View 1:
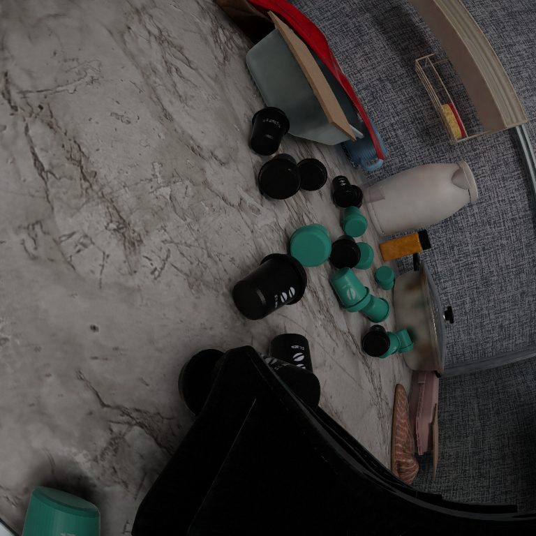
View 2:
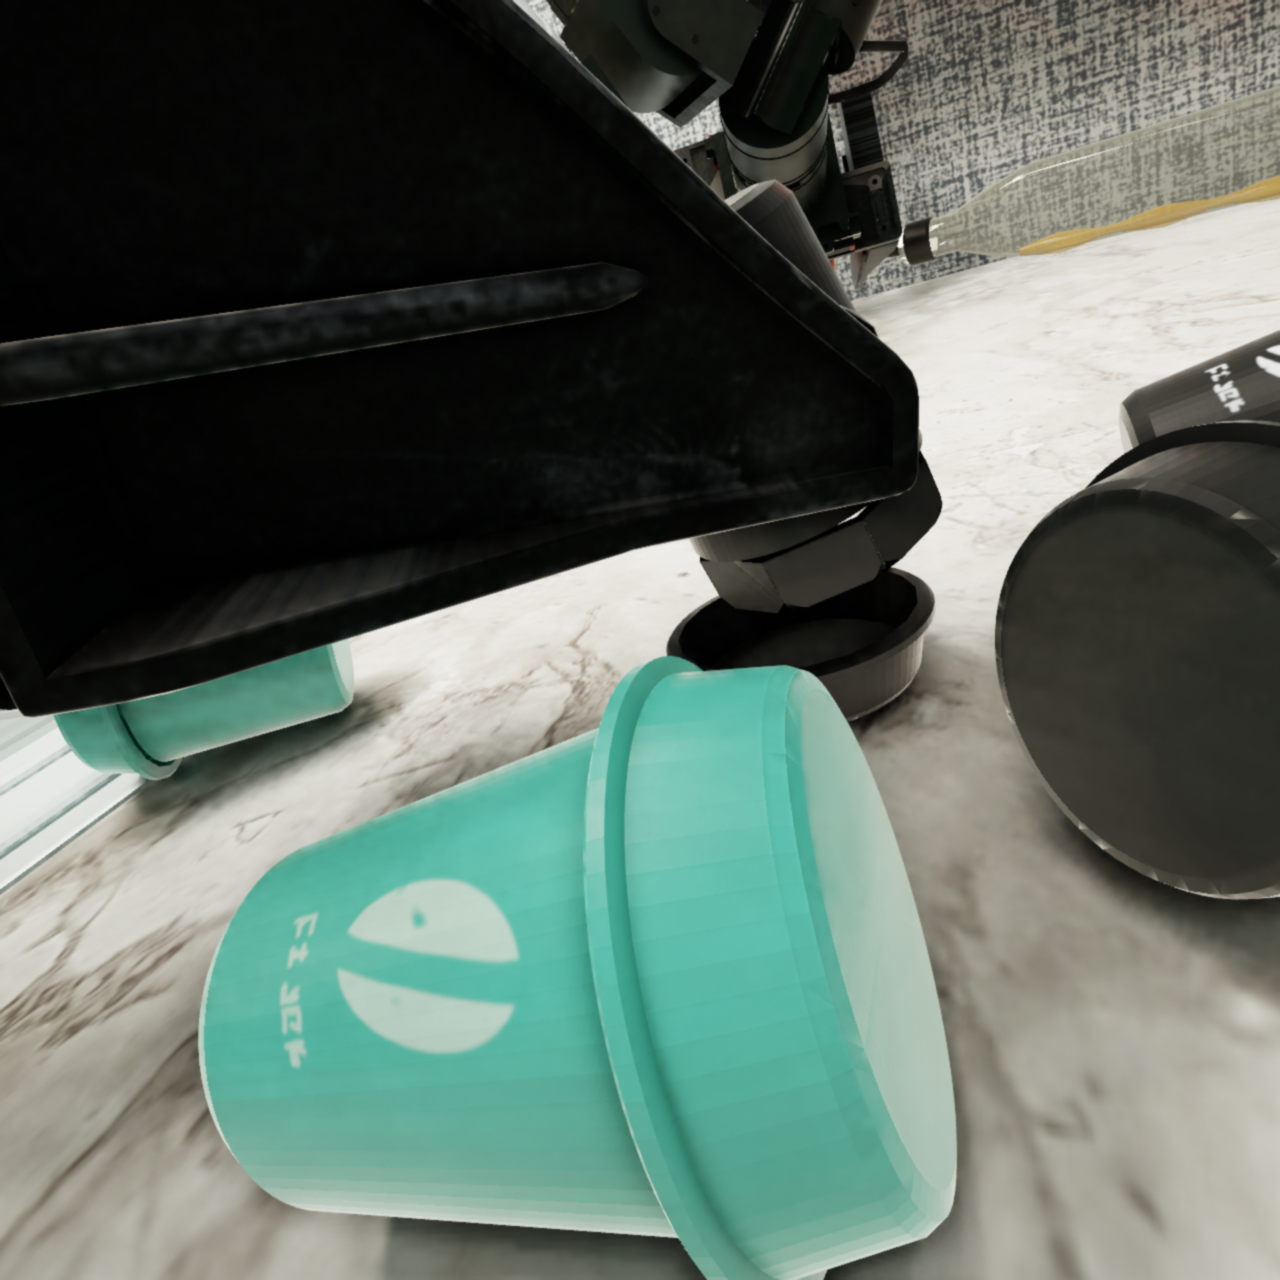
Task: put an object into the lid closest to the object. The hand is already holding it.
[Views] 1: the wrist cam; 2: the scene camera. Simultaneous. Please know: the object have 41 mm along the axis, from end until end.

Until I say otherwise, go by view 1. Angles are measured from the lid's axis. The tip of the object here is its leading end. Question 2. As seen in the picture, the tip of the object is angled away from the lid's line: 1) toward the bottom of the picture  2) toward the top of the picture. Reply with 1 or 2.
2
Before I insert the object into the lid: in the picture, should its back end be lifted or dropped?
Lifted
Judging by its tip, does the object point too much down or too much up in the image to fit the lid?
up
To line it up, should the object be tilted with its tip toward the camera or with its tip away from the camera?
Tilt it 3.7° with its tip toward the camera.
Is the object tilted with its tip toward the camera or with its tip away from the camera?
It's tilted 3.7° with its tip away from the camera.
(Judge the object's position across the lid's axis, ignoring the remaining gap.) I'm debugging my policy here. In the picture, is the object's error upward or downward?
Upward
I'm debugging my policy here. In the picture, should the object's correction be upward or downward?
Downward
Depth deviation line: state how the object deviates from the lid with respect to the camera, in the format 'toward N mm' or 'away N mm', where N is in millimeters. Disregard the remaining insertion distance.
away 4.8 mm
